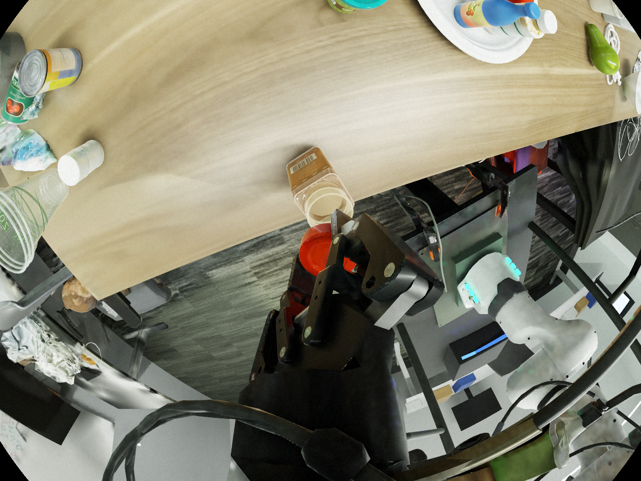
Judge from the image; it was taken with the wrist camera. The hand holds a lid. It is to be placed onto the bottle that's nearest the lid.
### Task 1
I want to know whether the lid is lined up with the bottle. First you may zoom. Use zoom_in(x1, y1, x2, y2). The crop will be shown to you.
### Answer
zoom_in(270, 180, 390, 300)
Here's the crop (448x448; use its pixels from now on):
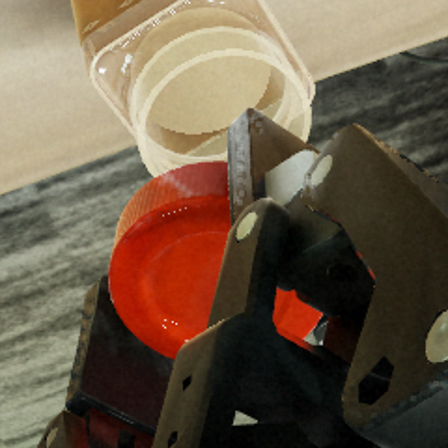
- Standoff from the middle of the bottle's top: 13.3 mm
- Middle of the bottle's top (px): (225, 128)
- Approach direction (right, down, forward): [-0.18, -0.58, 0.79]
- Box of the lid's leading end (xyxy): [115, 160, 325, 327]
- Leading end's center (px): (220, 248)
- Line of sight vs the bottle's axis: 33°
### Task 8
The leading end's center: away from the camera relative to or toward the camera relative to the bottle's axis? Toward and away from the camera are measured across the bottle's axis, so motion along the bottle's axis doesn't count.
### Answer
Away
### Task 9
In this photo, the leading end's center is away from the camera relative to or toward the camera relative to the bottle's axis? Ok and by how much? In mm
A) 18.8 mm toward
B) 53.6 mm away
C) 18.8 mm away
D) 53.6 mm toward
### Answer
C
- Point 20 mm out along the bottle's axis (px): (247, 180)
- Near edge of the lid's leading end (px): (189, 161)
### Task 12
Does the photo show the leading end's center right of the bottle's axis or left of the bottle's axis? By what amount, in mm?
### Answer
Left, 9.7 mm
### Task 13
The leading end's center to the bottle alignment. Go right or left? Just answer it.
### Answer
Right
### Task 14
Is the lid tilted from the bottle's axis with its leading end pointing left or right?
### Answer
Right
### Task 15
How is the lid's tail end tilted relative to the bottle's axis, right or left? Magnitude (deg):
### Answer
Left, 12°
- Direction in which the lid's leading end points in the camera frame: [0.06, -0.57, 0.82]
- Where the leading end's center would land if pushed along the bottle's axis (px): (208, 212)
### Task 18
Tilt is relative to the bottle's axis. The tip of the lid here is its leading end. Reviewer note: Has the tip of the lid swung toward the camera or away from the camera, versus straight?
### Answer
The tip has swung 6° away from the camera.
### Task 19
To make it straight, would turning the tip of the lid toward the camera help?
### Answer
Yes
